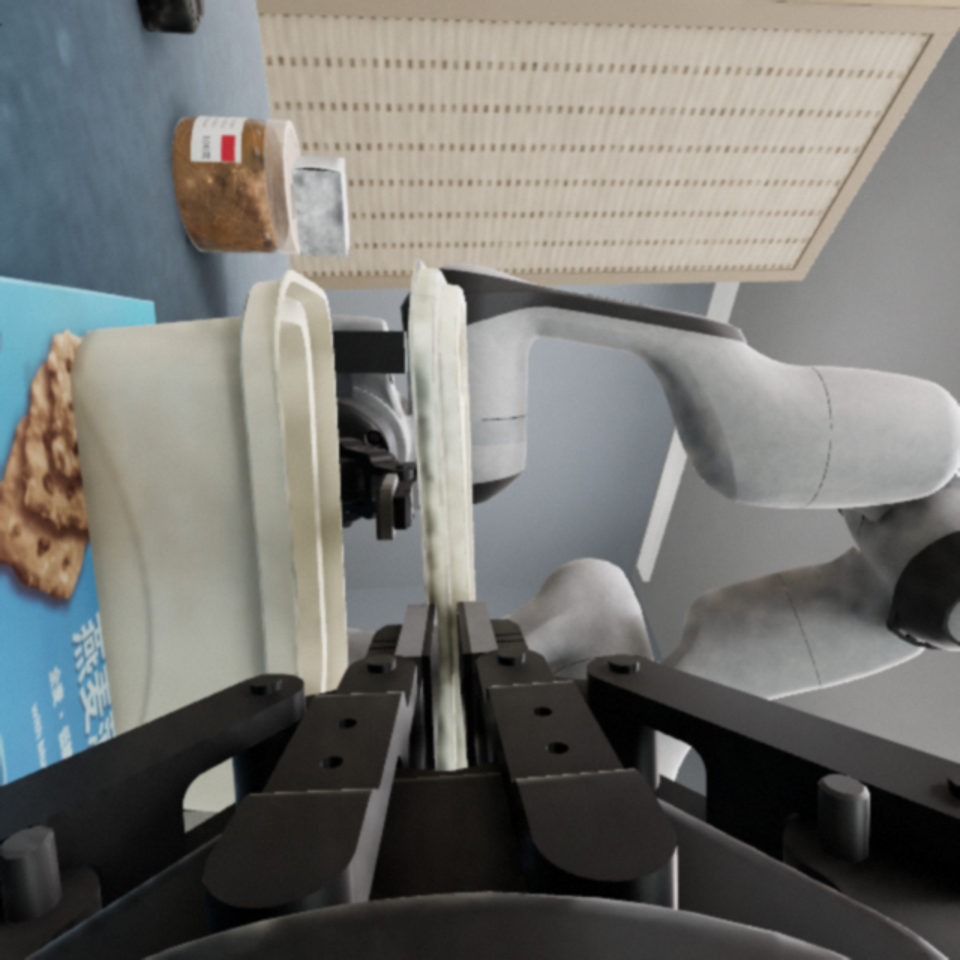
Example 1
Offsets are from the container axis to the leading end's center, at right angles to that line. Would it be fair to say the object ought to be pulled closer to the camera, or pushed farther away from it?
pushed
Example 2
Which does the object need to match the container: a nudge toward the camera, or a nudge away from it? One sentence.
It needs a nudge away from the camera.
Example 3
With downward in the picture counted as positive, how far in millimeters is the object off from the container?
+8 mm
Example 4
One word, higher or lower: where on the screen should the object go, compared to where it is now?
higher
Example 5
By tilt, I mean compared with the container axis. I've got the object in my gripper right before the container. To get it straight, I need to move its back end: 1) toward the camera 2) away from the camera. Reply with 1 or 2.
2
